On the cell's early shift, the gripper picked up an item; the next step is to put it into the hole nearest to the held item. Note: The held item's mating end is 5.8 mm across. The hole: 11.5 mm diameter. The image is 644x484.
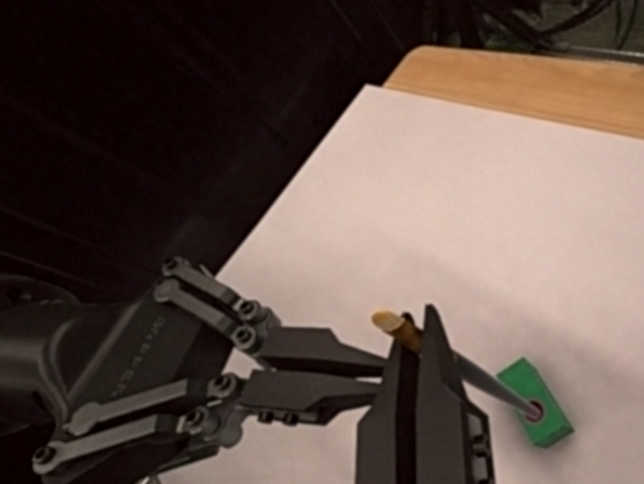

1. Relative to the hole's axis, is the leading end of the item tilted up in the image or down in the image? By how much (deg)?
3 deg down
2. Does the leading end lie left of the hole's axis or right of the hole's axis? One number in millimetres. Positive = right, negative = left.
+7.0
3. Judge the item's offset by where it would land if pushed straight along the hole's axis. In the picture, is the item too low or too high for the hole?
It's too low in the picture.
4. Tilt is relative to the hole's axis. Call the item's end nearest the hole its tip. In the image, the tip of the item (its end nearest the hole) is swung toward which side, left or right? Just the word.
right
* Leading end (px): (536, 414)
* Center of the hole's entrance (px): (533, 411)
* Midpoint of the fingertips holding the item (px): (417, 305)
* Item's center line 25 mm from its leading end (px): (521, 405)
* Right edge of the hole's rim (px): (542, 410)
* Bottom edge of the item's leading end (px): (536, 419)
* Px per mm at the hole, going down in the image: 1.8
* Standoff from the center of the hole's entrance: 23.7 mm
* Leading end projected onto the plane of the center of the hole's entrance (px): (546, 419)
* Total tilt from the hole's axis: 3 deg
